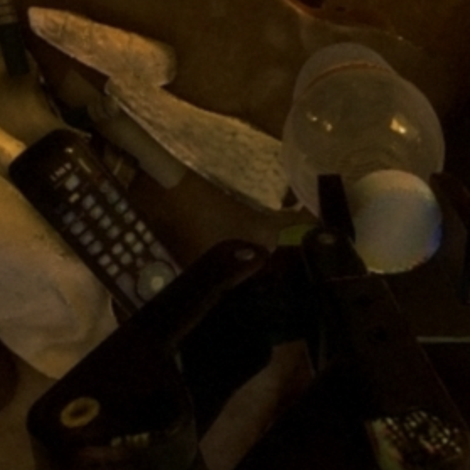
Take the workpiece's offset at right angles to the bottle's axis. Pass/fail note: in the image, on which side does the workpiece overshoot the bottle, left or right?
Right
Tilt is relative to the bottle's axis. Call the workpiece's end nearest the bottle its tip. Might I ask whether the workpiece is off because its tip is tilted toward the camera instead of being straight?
Yes
